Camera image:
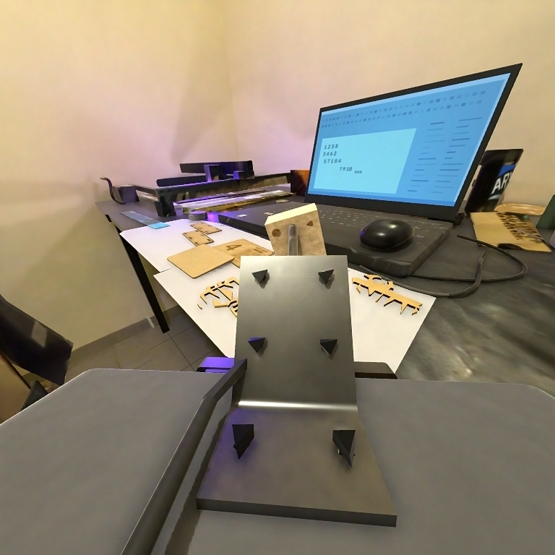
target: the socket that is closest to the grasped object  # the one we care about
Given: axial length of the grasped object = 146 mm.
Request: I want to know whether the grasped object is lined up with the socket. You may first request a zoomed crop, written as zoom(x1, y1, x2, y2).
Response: zoom(230, 180, 330, 280)
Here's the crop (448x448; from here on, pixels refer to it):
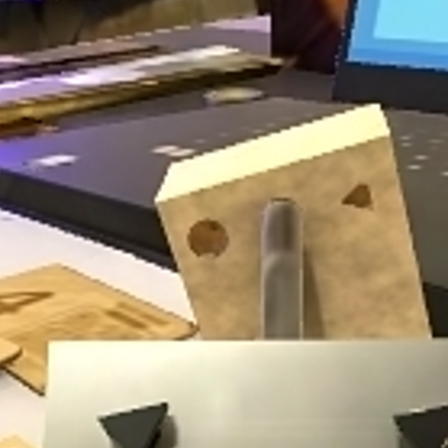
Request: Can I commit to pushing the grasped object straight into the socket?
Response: No. Tilt the grasped object's back end 29 deg closer to the camera, pivoting on its leading end. Move the grasped object 1.9 mm farther from the camera. Then push it straight in.
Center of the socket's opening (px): (282, 218)
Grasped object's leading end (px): (282, 213)
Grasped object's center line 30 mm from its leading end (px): (282, 327)
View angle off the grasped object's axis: 46 deg
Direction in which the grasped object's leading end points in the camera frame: [0.04, -0.86, 0.51]
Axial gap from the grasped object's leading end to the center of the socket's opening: 2.7 mm
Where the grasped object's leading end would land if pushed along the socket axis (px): (282, 209)
